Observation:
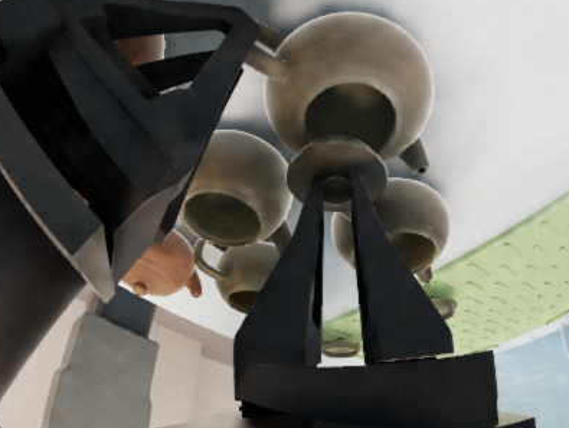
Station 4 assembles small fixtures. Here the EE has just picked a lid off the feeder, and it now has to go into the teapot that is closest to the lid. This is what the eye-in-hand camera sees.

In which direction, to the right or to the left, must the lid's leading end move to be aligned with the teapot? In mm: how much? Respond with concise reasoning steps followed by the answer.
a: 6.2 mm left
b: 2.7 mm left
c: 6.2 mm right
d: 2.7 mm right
Leading end at (336, 164), teapot at (349, 124)
Gap along the axis ≈ 3.1 mm
Pushed straight in, it lands at (336, 160)
Its miss has a component of 14.0 px to the left
Scale that way ≈ 2.26 px/mm
Offset = 14.0 / 2.26 = 6.2 mm
Final answer: c
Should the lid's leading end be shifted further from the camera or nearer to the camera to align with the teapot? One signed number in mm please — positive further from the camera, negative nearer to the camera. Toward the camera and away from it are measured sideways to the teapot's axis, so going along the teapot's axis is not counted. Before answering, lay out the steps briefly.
Leading end at (336, 164), teapot at (349, 124)
Gap along the axis ≈ 3.1 mm
Pushed straight in, it lands at (336, 160)
Its miss has a component of 35.7 px further from the camera
Scale that way ≈ 1.81 px/mm
Offset = 35.7 / 1.81 = 19.7 mm
Final answer: -19.7
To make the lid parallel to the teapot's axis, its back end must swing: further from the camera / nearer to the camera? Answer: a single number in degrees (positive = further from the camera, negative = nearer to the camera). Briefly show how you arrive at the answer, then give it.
Leading end at (336, 164)
20 mm back along its center line: (336, 199)
If it were straight, that would be at (336, 196)
The difference has a component of 2.9 px further from the camera
At about 1.68 px/mm, that's 2.9 / 1.68 = 1.7 mm
Its back end leans asin(1.7 / 20) = 5° that way, so its leading end points nearer to the camera
Final answer: -5
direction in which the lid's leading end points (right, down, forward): [-0.03, -0.76, 0.65]
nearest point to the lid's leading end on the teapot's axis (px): (350, 128)
